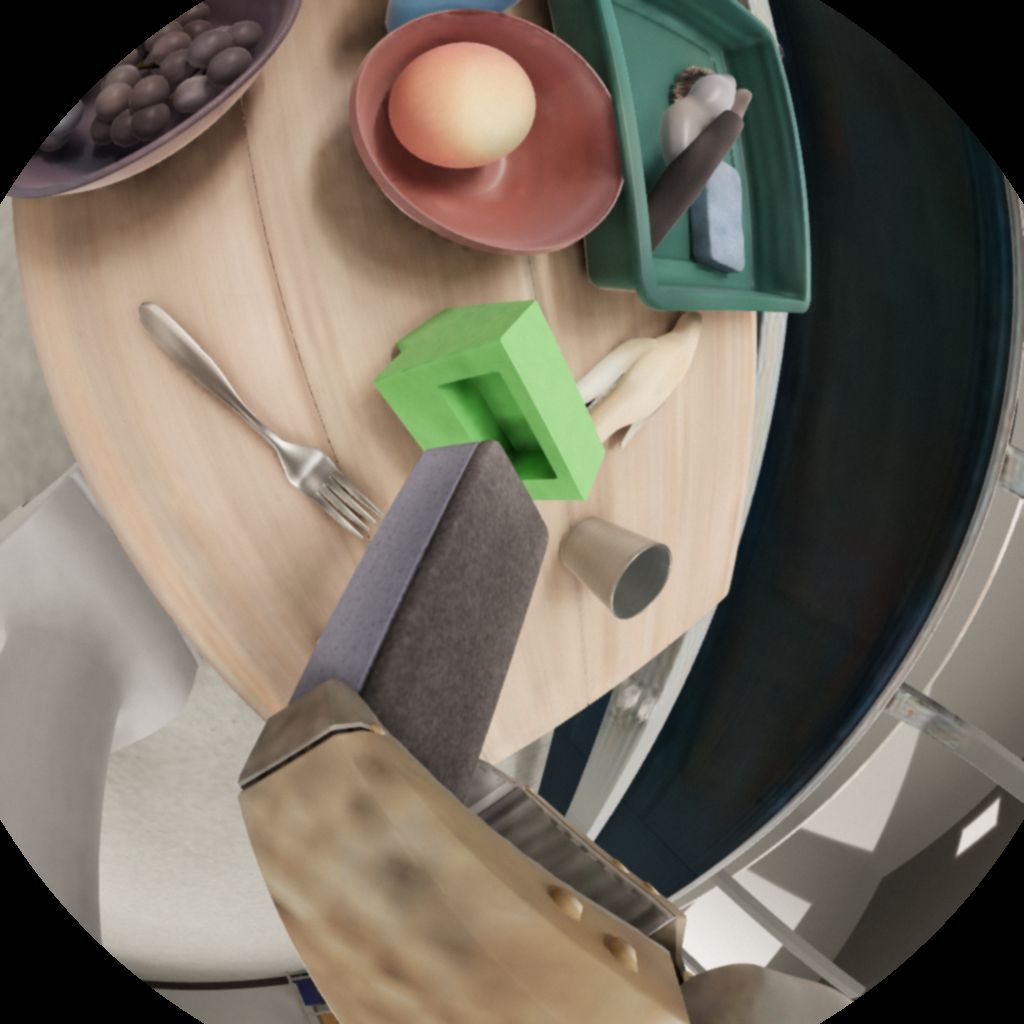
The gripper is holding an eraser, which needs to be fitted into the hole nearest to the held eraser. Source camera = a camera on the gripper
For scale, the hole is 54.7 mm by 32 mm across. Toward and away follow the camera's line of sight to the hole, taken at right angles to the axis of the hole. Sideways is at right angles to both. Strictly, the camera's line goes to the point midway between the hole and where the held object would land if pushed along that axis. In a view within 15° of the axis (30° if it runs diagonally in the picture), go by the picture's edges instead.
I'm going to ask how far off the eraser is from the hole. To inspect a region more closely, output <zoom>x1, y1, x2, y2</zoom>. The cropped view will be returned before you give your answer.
<zoom>290, 330, 790, 830</zoom>
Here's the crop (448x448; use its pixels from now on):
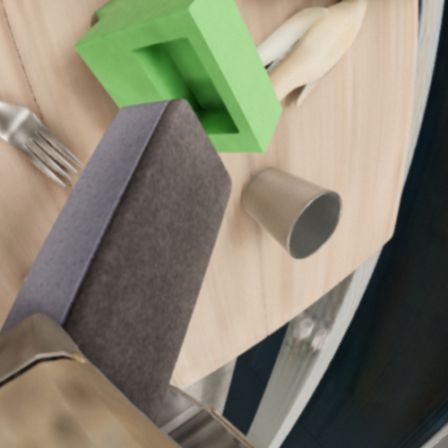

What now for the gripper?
Swing the eraser's tail end 6° to the left and 5° further from the camera, pivoting on its leading end. Roll it 4° anticlockwise, as seen from its tail end. Shift the eraser 1.00 cm to the left and 0.43 cm further from the camera. Then push it straight in.

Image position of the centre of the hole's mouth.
(186, 92)

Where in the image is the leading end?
(182, 143)

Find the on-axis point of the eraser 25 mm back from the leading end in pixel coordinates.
(160, 194)

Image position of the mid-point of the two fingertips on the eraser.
(88, 355)

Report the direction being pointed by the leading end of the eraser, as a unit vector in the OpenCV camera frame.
[0.29, -0.77, 0.57]

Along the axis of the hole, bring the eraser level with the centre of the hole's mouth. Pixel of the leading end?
(208, 98)

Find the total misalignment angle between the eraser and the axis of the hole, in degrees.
7
